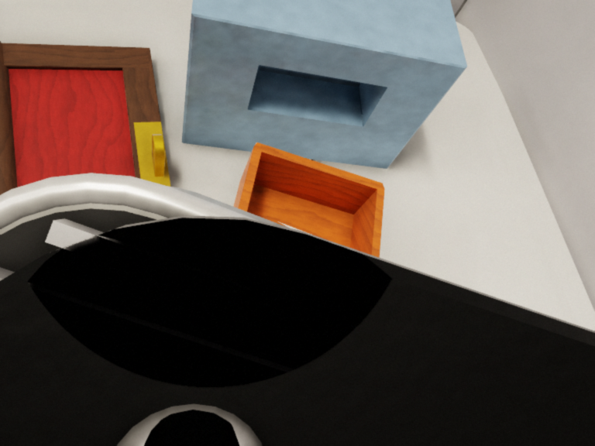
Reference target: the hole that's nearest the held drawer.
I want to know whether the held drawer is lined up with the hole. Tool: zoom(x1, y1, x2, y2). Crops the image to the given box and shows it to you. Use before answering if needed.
zoom(150, 30, 460, 340)
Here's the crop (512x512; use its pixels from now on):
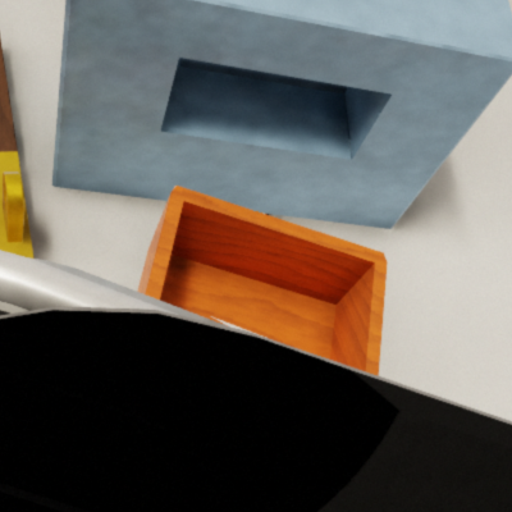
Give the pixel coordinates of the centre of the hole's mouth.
(273, 113)
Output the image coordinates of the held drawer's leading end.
(266, 245)
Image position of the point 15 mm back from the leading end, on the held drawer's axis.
(257, 296)
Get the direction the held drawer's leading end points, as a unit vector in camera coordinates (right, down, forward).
[0.15, -0.86, 0.48]
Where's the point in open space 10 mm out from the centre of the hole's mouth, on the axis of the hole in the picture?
(275, 143)
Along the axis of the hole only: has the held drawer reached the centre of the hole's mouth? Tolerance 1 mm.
no
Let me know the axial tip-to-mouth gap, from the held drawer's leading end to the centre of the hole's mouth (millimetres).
37
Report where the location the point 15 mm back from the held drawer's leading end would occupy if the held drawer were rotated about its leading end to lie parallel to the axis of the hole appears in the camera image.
(269, 299)
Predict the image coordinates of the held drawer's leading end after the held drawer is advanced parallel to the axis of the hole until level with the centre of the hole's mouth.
(260, 126)
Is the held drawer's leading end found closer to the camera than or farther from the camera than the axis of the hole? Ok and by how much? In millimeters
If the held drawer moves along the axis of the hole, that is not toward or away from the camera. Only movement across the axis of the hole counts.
5 mm farther
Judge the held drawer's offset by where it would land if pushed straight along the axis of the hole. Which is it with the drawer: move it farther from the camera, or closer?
Move it closer to the camera, 5 mm.
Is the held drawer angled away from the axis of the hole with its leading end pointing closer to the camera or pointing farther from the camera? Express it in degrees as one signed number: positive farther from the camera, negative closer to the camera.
+4
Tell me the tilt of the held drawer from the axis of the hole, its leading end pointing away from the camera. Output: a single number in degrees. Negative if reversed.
+4
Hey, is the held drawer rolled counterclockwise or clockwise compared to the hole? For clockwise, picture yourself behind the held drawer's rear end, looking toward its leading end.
clockwise
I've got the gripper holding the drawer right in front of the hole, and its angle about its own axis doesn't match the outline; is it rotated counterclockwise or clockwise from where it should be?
It's rotated 3° clockwise from where it should be.
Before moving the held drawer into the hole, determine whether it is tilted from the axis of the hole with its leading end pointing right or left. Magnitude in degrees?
10° right
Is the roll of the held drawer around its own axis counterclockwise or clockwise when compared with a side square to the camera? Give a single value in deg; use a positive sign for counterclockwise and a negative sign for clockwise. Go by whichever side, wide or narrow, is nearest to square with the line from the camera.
-14
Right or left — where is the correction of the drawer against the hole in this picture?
Right
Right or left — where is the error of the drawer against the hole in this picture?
Left
